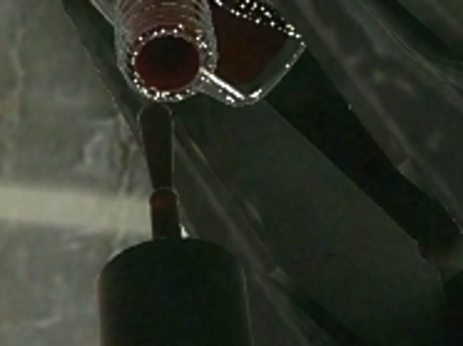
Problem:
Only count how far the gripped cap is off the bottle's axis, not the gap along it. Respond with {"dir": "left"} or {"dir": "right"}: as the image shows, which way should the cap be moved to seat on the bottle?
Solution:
{"dir": "right"}
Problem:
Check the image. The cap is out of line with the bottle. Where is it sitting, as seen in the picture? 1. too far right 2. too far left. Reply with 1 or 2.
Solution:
2
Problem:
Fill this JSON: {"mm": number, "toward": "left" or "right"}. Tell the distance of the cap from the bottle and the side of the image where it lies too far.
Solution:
{"mm": 1.9, "toward": "left"}
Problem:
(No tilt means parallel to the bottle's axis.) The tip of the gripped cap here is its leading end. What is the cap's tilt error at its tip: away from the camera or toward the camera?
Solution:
The tip is off by 10° toward the camera.
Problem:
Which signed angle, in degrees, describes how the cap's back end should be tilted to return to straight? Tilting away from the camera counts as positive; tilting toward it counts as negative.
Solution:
-10°
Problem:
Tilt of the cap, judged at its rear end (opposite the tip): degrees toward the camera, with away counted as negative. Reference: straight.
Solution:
-10°
